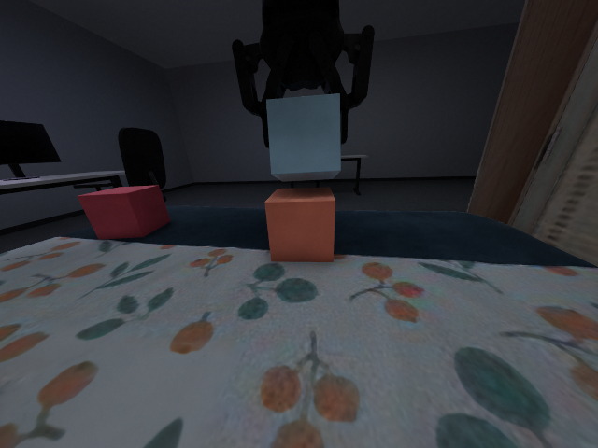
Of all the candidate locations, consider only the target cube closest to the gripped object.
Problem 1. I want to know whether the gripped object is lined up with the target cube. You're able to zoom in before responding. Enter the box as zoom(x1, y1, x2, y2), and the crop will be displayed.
zoom(200, 90, 360, 250)
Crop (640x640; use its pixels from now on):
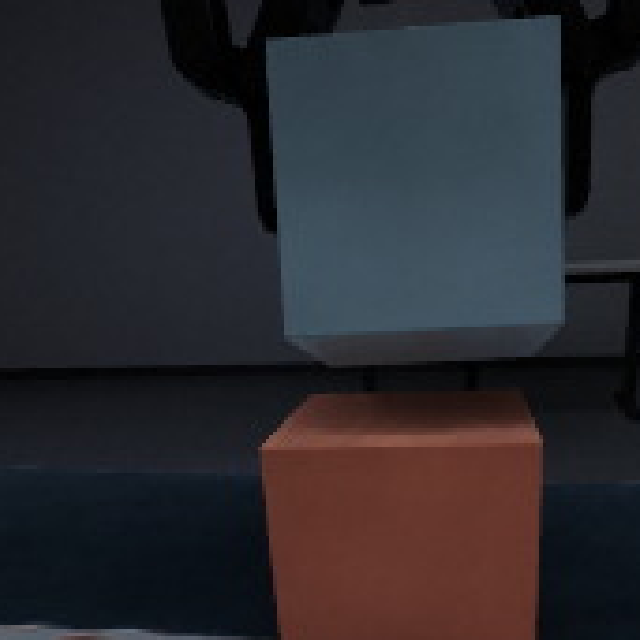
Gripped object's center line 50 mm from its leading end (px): [420, 171]
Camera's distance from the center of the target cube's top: 21.2 cm
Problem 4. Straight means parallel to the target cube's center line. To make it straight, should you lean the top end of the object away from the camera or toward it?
toward
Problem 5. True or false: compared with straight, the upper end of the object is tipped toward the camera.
False
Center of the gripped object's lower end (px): [426, 349]
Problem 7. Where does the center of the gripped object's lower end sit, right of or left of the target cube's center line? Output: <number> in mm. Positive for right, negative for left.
+6.3
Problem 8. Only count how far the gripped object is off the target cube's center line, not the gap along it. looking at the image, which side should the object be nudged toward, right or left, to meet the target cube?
left
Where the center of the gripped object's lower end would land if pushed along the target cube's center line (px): [428, 404]
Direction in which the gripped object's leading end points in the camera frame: [0.04, 0.99, 0.13]
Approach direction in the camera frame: [0.04, 0.93, 0.37]
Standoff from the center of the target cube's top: 16.2 mm
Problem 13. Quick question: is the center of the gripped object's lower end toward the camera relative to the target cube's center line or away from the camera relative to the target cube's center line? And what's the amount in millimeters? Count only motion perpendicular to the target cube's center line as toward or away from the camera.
Hard to tell from this view: probably between 5.0 mm toward and 16.0 mm away. A closer look or another angle would help.
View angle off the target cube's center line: 78 deg
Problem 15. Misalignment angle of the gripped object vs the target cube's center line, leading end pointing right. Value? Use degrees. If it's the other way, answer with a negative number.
0
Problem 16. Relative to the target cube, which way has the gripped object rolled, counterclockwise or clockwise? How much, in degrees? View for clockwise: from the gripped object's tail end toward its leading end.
Counterclockwise, 1 deg
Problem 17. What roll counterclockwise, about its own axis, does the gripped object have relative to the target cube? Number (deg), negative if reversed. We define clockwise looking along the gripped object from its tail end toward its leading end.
+1
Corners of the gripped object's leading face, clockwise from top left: [284, 339], [565, 324], [532, 357], [329, 367]
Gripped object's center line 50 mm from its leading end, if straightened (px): [421, 160]
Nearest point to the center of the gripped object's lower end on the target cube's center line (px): [405, 356]
